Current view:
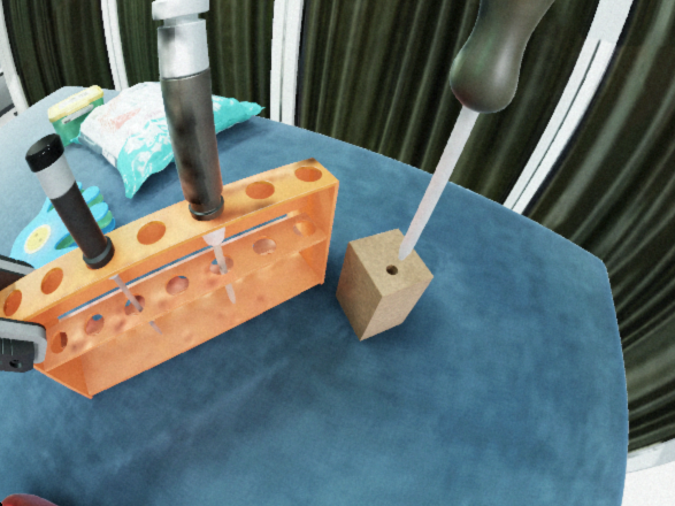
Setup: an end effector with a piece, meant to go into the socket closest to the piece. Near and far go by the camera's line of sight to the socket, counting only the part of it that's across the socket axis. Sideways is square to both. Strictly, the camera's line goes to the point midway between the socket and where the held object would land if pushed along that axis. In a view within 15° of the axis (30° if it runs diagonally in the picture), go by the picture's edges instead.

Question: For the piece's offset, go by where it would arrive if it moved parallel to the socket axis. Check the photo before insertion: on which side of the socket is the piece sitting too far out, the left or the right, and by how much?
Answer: The right, 1.5 mm
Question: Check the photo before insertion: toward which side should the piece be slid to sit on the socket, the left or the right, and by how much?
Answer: The left, 1.5 mm
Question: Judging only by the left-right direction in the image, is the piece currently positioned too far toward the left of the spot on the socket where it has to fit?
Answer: No
